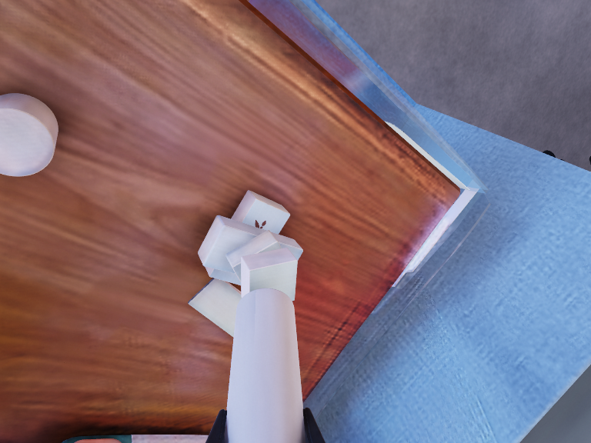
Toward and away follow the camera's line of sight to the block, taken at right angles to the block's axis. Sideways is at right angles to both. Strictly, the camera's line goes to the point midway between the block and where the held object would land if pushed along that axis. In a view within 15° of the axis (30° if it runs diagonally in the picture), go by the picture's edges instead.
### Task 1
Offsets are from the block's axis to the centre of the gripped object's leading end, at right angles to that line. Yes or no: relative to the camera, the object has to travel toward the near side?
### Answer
No
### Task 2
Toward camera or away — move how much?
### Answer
5 mm away from the camera.
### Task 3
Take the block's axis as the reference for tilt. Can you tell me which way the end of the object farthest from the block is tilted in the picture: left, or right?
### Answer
Left
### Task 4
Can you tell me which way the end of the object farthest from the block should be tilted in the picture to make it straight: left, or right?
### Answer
Right
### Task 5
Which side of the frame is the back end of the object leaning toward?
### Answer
Left
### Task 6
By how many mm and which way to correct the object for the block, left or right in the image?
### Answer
10 mm right
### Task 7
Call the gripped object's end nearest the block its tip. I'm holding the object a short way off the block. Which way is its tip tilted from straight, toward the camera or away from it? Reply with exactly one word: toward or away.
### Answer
away
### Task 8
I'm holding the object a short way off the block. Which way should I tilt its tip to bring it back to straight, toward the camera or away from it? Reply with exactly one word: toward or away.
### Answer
toward
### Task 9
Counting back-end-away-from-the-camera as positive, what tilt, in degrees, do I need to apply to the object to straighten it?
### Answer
9 degrees
